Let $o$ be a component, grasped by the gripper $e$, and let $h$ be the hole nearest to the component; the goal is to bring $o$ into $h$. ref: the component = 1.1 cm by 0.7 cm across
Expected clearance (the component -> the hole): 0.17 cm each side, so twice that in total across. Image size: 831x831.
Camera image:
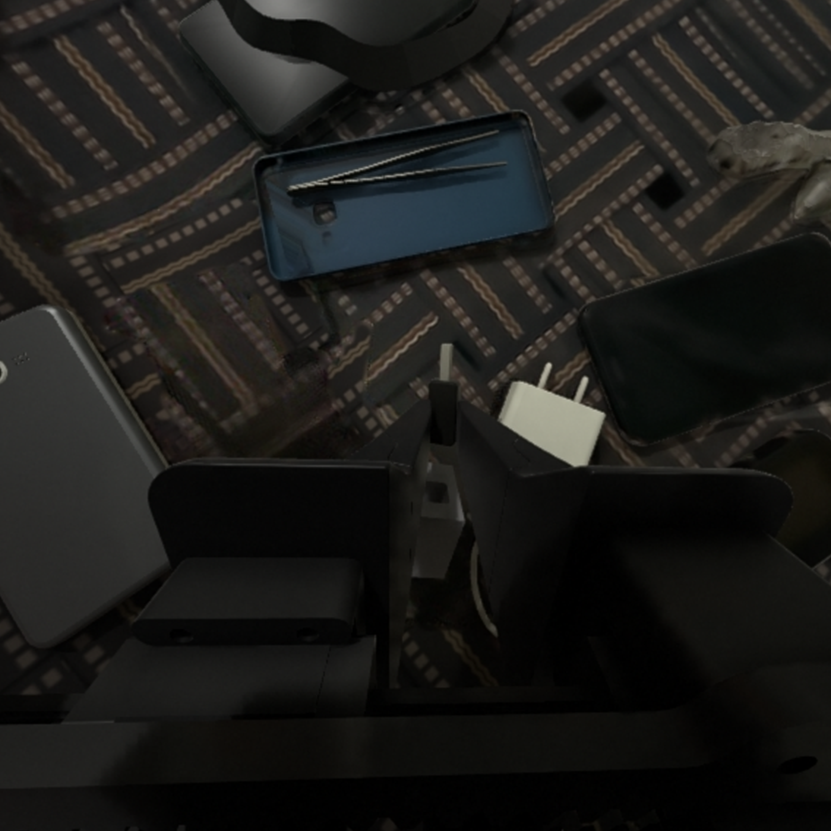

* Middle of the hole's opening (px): [430, 491]
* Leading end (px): [441, 442]
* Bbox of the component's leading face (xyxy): [425, 436, 458, 448]
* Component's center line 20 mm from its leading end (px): [444, 390]
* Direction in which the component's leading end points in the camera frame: [-0.04, 0.99, 0.15]
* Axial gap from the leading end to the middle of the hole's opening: 16.8 mm
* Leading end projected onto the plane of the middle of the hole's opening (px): [431, 476]
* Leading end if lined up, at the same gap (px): [440, 455]

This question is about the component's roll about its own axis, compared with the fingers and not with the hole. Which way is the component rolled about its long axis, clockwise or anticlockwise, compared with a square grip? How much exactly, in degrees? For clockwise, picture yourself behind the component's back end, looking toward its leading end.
21° clockwise

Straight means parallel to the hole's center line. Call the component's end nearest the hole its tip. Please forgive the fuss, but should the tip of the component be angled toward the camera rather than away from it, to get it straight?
No

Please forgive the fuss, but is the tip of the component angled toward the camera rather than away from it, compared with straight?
Yes

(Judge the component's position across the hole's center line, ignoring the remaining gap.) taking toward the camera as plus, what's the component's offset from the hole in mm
-7.7 mm

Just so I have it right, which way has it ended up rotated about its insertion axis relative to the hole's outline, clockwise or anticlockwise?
Clockwise

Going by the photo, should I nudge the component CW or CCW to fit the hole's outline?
Nudge it 25° CCW.

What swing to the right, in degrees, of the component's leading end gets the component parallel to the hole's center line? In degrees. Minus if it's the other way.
-13

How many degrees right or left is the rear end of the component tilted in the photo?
13° left.
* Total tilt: 17°
